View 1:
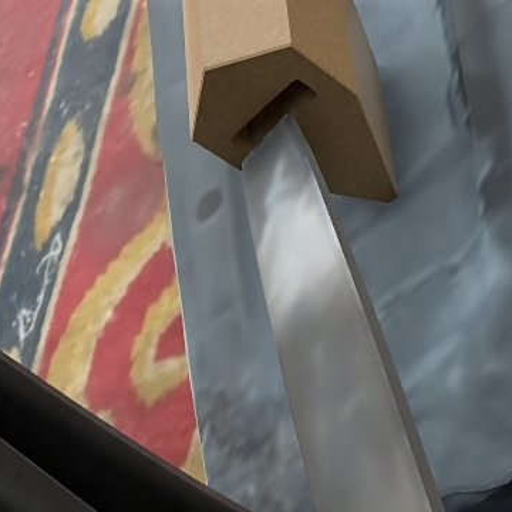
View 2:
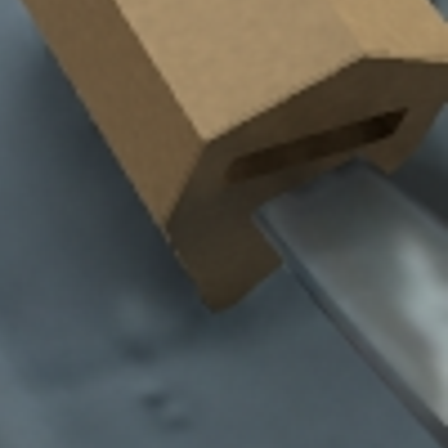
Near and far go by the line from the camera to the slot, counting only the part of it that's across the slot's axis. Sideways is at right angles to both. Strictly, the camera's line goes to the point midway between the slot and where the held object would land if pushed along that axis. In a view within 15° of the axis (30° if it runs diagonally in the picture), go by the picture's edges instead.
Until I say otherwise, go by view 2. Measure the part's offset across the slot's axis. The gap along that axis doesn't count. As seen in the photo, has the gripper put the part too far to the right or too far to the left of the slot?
It has put it too far to the left.
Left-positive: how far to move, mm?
-3 mm
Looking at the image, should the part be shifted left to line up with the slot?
No
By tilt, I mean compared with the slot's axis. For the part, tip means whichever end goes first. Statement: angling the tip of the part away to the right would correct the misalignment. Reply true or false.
true
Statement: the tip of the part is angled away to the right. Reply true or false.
false
